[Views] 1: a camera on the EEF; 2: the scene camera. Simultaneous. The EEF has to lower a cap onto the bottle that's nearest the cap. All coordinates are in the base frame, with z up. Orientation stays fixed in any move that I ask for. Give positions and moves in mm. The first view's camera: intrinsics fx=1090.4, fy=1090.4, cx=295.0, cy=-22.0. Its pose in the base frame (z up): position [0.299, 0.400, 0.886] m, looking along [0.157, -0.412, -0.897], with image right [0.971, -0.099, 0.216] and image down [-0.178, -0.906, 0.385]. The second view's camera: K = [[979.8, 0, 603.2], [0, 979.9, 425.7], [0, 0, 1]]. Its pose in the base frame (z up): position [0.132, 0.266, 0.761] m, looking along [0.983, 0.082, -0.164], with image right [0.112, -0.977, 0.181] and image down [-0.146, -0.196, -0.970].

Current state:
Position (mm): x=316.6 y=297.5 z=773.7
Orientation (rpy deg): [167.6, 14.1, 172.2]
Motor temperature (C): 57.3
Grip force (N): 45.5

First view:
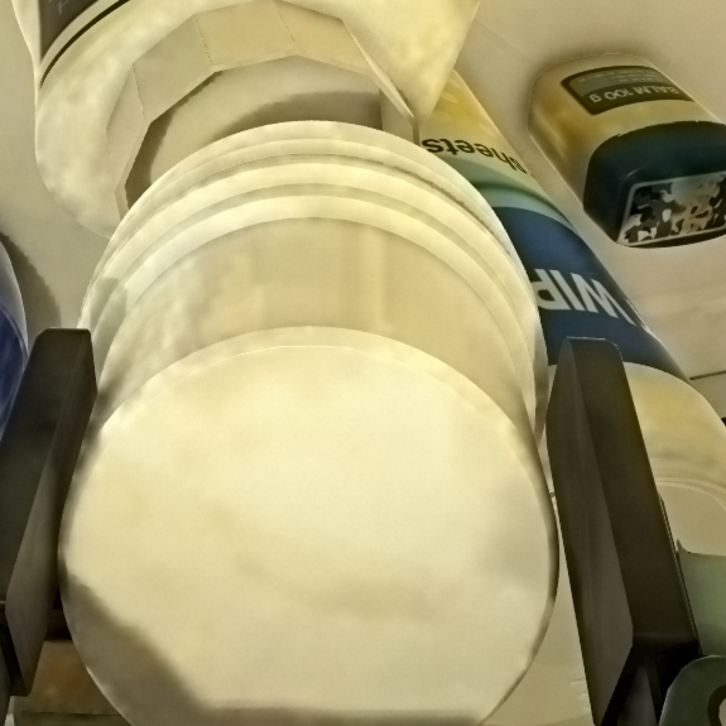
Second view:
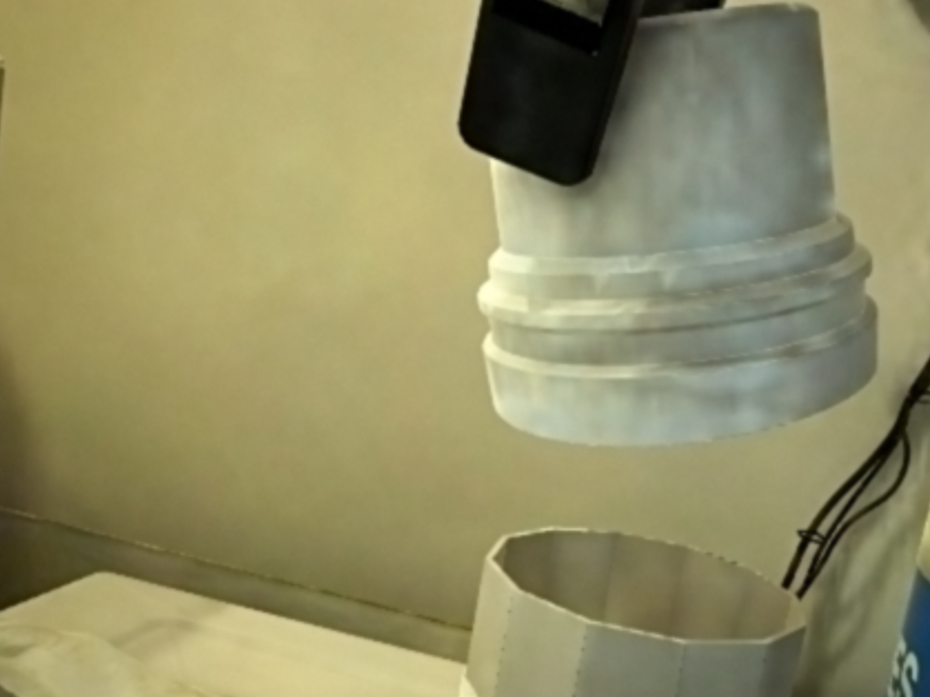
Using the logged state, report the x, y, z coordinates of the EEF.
x=316.6 y=297.5 z=773.7
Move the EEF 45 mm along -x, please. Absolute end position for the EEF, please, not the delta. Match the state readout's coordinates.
x=271.6 y=297.5 z=773.7
